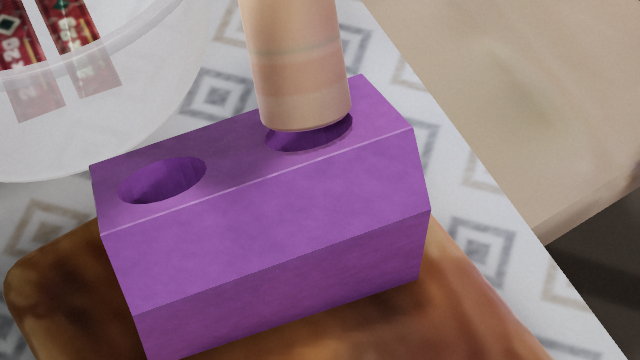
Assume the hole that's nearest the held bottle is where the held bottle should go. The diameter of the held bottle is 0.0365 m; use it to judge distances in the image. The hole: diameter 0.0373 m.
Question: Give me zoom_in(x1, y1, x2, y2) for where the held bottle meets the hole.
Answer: zoom_in(160, 0, 400, 240)
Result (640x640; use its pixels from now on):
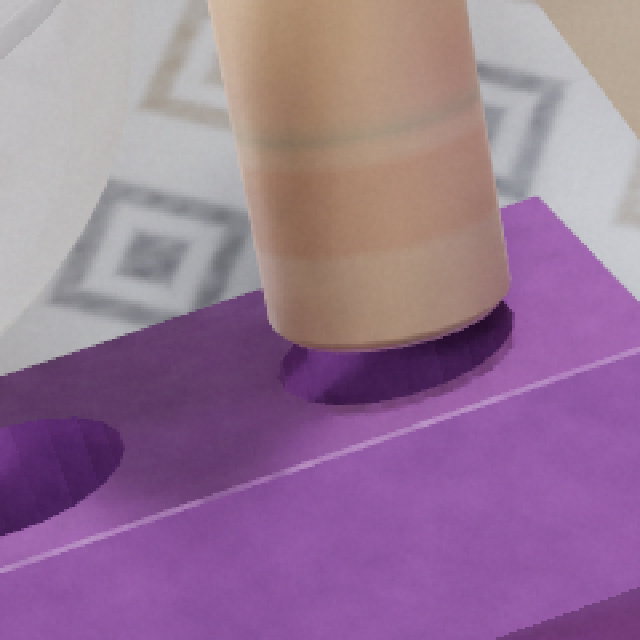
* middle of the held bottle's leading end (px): (392, 316)
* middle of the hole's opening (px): (395, 345)
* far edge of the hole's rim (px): (382, 298)
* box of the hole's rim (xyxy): [279, 289, 513, 404]
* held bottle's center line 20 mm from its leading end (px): (370, 189)
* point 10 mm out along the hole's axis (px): (379, 287)
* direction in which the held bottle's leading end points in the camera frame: [0.16, 0.92, 0.35]
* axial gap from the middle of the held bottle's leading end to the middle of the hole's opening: 8.4 mm
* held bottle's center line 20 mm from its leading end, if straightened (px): (360, 196)
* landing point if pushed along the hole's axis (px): (406, 364)
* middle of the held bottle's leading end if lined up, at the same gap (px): (382, 297)
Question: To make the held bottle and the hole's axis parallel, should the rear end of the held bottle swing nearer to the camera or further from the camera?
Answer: nearer
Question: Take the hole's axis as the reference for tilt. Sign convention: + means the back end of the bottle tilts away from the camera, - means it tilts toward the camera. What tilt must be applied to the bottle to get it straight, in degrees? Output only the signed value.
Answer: -6.7
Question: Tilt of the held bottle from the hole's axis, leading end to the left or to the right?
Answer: left
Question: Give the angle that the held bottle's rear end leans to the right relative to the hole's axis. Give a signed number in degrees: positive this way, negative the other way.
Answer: 5.2
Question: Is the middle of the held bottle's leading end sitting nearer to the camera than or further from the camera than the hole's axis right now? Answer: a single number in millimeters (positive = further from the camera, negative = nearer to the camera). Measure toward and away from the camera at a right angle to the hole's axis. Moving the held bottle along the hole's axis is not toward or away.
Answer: -8.0
